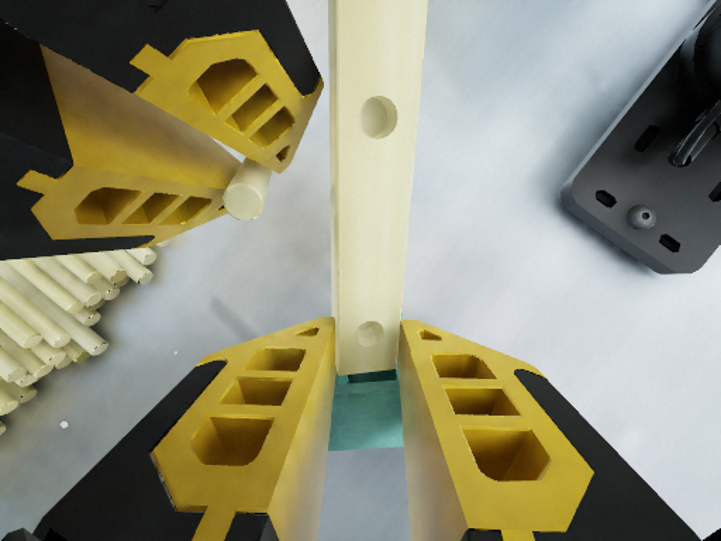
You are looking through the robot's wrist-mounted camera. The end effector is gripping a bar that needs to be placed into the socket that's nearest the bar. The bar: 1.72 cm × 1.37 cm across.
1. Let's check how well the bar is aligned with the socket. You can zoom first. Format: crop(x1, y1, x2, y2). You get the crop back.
crop(180, 130, 530, 480)
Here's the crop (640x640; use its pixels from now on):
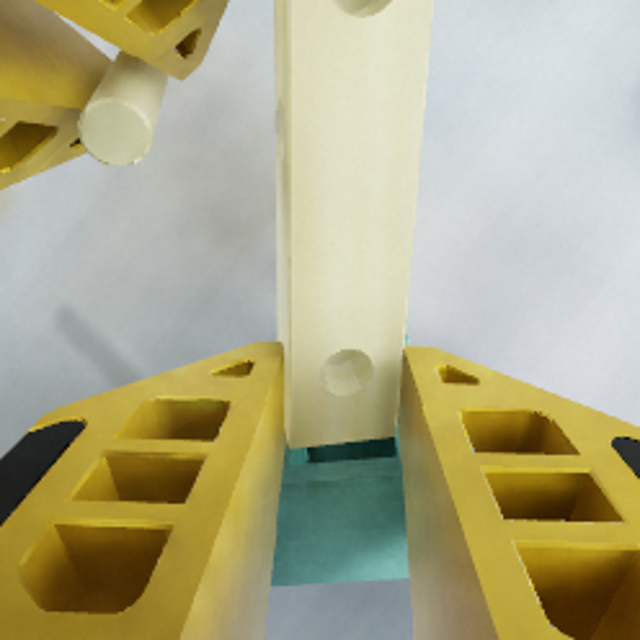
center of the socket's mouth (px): (343, 430)
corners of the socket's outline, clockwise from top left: (296, 407), (391, 398), (397, 456), (289, 465)
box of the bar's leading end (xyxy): [278, 386, 396, 451]
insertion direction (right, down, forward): [0.13, 0.89, 0.44]
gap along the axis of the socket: 11 mm
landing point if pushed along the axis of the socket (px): (342, 465)
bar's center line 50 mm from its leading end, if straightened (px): (285, 120)
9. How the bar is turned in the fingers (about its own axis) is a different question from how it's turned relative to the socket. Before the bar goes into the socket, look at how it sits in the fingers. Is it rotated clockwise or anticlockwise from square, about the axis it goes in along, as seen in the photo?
It's rotated anticlockwise from square.
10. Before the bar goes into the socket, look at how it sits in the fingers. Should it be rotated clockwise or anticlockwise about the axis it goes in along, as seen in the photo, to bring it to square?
It should be rotated clockwise.
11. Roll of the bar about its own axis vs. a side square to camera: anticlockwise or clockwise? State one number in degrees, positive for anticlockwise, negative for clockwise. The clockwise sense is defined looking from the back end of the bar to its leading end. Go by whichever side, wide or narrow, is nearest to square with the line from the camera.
13
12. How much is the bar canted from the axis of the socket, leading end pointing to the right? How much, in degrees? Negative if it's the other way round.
-9
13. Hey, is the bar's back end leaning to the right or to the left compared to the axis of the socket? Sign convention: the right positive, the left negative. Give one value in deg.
9
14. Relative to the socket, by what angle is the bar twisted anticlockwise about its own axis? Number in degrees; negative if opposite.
13
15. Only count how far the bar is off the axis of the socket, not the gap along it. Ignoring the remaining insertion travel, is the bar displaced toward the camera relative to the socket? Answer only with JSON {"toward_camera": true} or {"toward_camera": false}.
{"toward_camera": true}
